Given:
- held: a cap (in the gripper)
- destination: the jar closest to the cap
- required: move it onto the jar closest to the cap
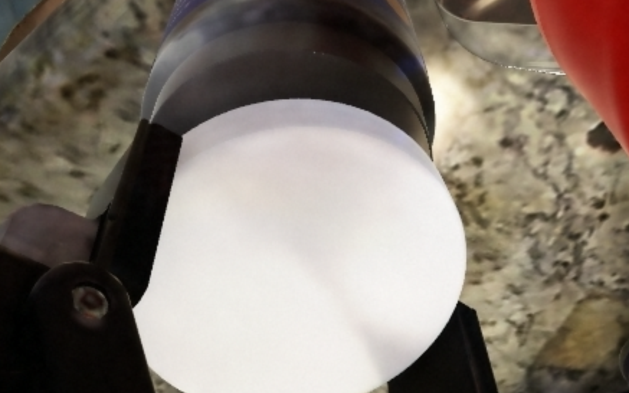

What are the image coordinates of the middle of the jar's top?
(287, 180)
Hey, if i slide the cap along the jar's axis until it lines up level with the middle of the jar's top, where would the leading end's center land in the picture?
(289, 221)
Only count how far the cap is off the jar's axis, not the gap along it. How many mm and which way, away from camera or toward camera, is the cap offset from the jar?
10.9 mm away from the camera.
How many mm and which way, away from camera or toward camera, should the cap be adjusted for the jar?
10.9 mm toward the camera.
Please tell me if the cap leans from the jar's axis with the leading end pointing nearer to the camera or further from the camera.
Further
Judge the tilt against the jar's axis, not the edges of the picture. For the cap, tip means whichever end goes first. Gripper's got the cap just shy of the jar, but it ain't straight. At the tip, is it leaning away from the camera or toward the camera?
Away
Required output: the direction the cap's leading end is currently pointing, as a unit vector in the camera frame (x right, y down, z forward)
[-0.10, -0.44, 0.89]
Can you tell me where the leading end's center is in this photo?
(289, 251)
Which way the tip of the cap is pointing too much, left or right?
It points too much to the left.
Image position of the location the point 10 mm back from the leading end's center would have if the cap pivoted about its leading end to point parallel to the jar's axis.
(289, 289)
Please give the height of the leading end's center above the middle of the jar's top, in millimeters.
8.7
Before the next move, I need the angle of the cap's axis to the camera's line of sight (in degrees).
36
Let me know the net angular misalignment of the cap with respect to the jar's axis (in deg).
10
